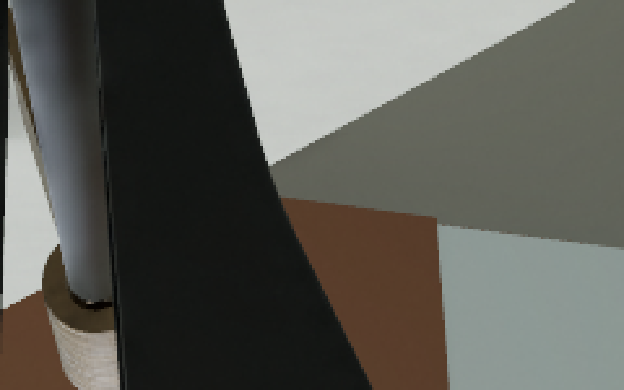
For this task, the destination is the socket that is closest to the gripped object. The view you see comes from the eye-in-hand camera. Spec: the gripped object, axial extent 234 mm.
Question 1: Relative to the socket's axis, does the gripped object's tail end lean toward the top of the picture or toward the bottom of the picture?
down
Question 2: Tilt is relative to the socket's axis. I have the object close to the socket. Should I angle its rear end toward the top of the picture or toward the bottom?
Top
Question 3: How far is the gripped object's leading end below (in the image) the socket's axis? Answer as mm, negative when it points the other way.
0
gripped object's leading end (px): (94, 274)
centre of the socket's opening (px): (95, 280)
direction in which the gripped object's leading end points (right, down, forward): [0.00, 0.25, 0.97]
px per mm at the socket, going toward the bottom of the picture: 6.0
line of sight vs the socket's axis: 13°
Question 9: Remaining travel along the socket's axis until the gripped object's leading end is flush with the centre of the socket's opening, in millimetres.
Unclear when looking along the axis: probably 0 to 15 mm. A side view would help.
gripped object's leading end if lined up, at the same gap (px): (94, 272)
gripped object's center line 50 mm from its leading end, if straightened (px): (80, 188)
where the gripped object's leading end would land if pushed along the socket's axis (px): (95, 283)
